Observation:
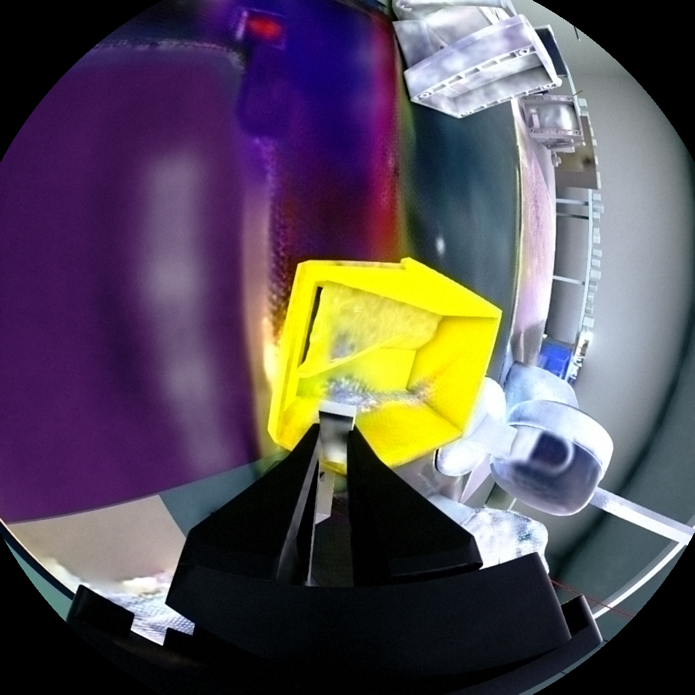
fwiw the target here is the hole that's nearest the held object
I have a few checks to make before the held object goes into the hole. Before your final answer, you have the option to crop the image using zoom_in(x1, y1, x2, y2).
zoom_in(270, 390, 400, 520)
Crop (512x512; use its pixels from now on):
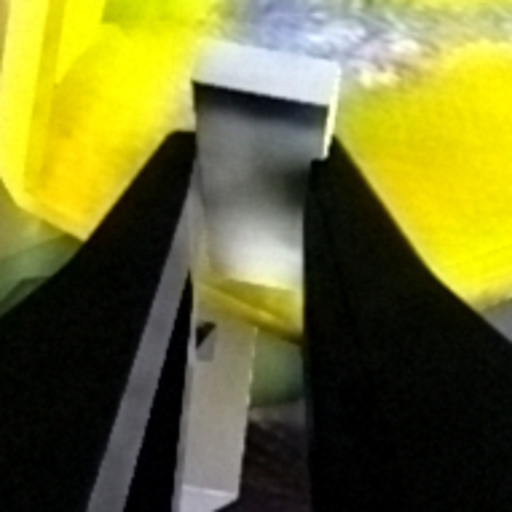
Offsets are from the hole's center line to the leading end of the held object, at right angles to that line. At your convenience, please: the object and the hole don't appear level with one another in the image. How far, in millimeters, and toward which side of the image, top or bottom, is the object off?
Toward the top, 1.7 mm
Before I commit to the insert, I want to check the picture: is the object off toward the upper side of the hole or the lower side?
It's off toward the upper side in the picture.
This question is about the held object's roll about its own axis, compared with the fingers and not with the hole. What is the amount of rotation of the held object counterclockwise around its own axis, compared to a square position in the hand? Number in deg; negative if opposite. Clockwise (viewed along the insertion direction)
-10
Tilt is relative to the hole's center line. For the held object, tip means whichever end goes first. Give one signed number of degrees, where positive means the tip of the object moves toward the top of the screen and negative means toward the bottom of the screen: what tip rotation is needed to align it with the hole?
-3
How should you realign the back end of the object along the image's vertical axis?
Tilt it up
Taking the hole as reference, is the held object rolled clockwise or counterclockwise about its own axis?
Clockwise
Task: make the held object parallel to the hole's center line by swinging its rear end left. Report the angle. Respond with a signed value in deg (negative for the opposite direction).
-15
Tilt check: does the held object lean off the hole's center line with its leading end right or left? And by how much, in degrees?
15 degrees right
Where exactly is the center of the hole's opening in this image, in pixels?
(167, 333)
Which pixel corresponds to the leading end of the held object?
(259, 268)
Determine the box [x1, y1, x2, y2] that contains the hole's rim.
[114, 302, 218, 363]
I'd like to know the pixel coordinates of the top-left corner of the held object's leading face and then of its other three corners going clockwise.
(215, 243), (310, 261), (304, 292), (208, 274)
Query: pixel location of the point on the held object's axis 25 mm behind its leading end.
(262, 198)
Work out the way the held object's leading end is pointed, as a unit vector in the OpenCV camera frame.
[-0.05, 0.67, 0.74]
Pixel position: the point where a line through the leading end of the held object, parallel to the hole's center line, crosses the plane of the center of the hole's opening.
(211, 328)
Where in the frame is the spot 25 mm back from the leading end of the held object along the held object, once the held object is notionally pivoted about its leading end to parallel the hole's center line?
(319, 193)
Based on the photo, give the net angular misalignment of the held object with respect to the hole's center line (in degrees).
15
